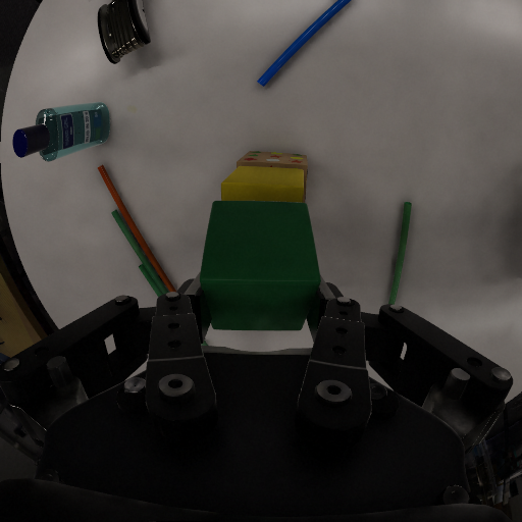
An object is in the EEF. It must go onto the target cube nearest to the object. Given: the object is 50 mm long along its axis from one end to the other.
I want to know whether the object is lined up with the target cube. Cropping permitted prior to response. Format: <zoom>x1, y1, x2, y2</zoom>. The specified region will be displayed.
<zoom>150, 110, 370, 330</zoom>
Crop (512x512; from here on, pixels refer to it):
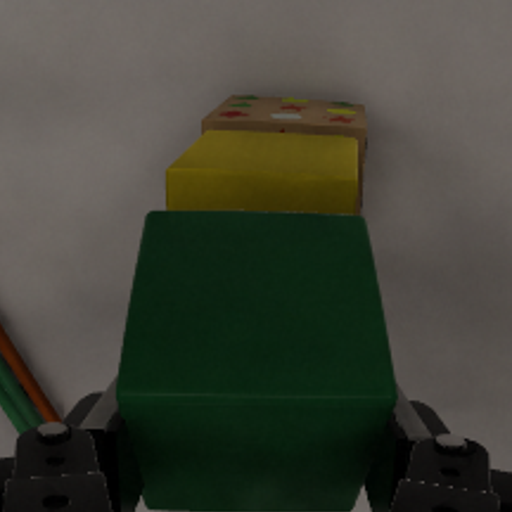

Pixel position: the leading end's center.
(252, 284)

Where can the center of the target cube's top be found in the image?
(257, 262)

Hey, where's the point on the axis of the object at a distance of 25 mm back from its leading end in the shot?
(253, 365)

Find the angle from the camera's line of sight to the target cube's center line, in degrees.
25°

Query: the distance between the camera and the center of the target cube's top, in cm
16.8 cm

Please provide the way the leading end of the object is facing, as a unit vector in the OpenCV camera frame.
[-0.01, -0.79, 0.62]

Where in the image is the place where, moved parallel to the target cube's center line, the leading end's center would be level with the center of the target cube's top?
(260, 263)

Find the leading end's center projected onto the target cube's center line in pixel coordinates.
(249, 283)

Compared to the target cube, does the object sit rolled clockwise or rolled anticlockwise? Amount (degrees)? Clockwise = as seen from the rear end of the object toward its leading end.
Clockwise, 3°

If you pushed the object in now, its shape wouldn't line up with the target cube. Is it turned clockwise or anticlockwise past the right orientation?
It's turned clockwise past it.

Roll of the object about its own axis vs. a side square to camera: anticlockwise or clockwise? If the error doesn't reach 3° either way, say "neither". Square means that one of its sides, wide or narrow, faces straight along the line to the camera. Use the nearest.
neither

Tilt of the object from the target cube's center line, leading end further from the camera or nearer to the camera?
Nearer

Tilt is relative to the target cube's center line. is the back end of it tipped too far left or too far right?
right
